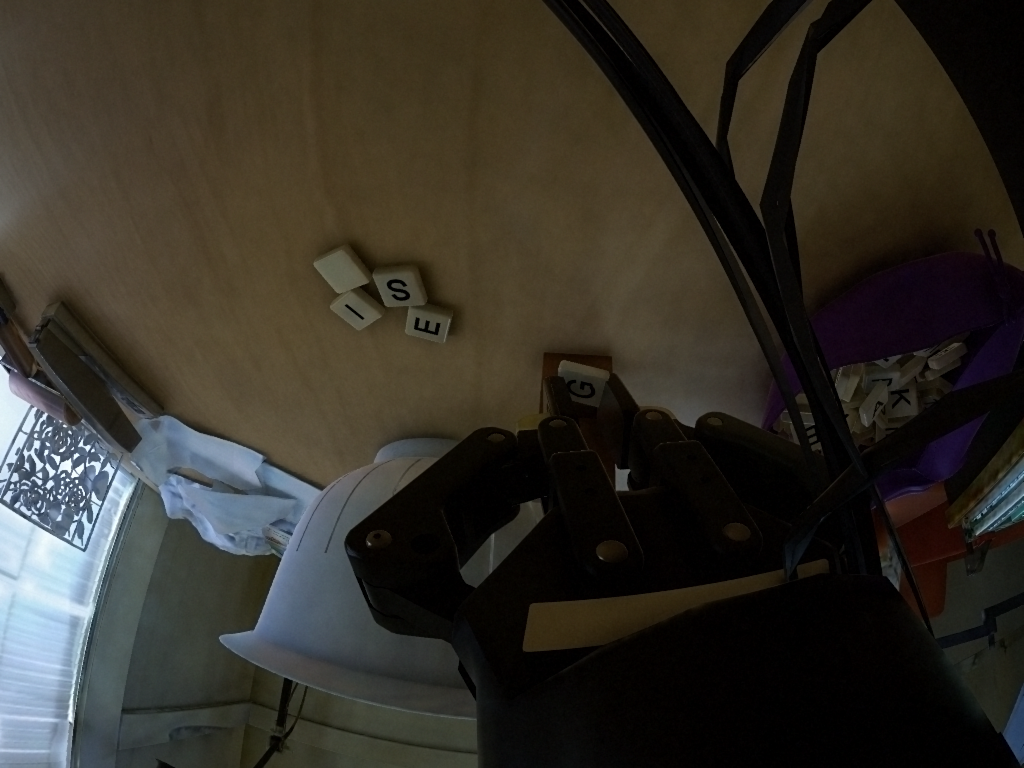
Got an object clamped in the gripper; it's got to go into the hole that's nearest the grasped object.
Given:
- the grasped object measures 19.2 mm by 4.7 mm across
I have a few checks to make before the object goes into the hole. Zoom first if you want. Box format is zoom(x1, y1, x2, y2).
zoom(510, 330, 620, 440)
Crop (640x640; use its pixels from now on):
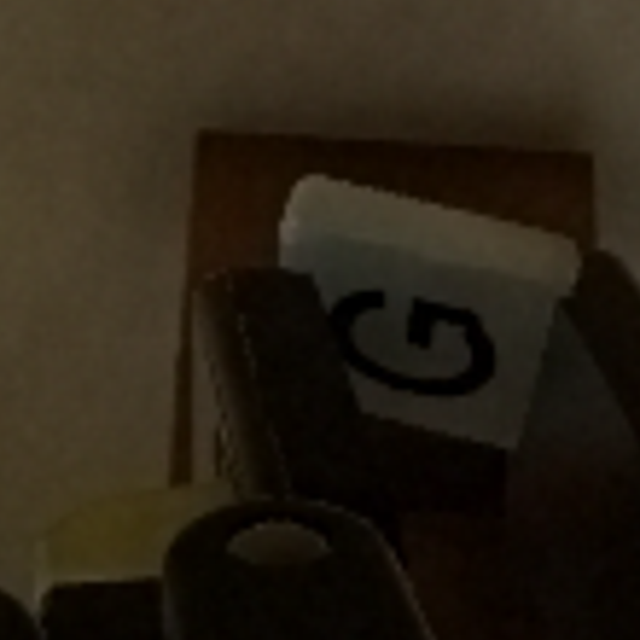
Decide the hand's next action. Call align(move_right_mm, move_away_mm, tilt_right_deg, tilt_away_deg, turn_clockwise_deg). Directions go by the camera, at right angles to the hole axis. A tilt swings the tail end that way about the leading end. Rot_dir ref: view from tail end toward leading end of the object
align(-0.4, 0.0, 1, -1, -14)
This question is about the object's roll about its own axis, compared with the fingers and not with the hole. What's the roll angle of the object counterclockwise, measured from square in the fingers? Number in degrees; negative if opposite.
-23
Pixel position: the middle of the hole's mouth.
x=392, y=474
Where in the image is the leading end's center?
x=409, y=402
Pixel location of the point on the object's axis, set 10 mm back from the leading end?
x=420, y=315
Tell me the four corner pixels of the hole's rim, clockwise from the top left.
x=251, y=429, x=533, y=446, x=534, y=519, x=247, y=502
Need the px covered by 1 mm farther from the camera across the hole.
11.5
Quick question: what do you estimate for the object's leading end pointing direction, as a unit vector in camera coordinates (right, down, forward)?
[0.05, 0.61, 0.79]
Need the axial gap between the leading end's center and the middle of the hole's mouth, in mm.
9.3
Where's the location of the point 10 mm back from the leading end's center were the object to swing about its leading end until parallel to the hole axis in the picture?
x=422, y=316
